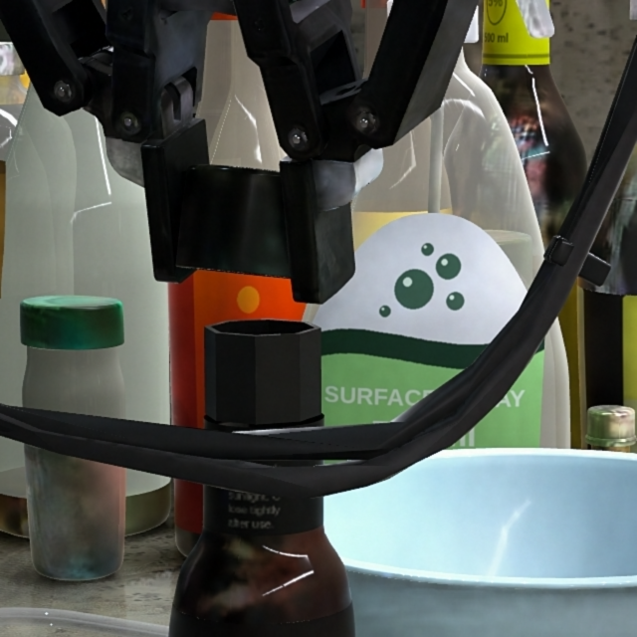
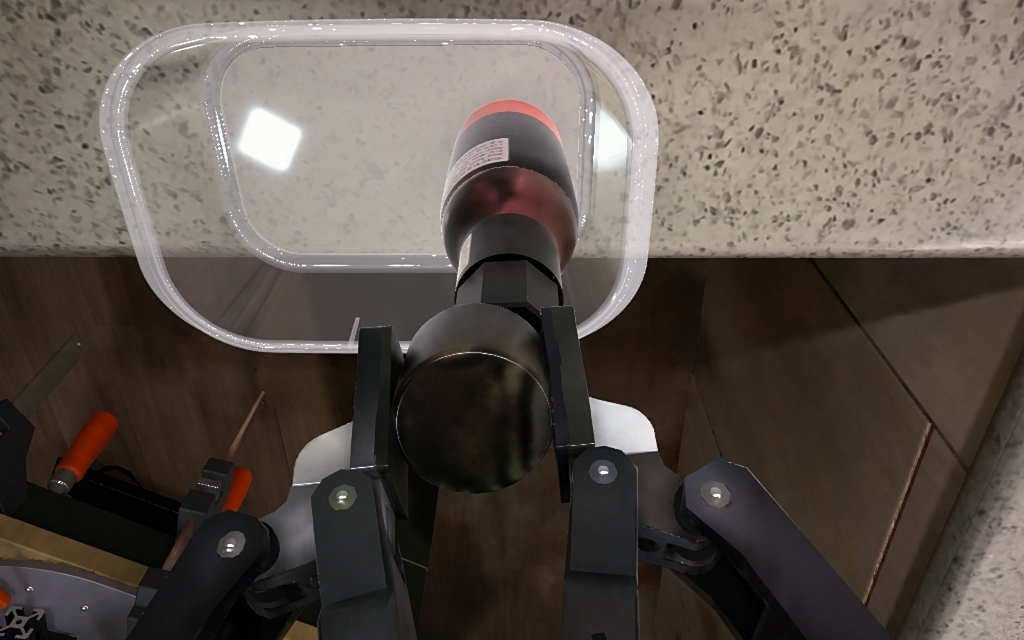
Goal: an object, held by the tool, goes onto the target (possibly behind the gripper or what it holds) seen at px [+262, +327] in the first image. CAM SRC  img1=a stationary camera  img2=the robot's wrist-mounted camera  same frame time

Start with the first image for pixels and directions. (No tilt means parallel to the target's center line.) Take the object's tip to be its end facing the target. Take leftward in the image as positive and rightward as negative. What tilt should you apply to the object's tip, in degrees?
-7°
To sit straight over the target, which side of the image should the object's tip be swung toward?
Right
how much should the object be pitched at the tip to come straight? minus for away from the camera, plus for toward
-7°
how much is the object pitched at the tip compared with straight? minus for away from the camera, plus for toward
+7°
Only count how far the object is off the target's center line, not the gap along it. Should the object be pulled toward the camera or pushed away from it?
pulled
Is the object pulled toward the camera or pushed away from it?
pushed
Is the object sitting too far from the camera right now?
Yes
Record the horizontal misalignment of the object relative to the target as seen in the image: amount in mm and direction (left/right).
4.6 mm left
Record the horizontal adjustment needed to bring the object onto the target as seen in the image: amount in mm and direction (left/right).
4.6 mm right
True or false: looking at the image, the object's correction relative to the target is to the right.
True
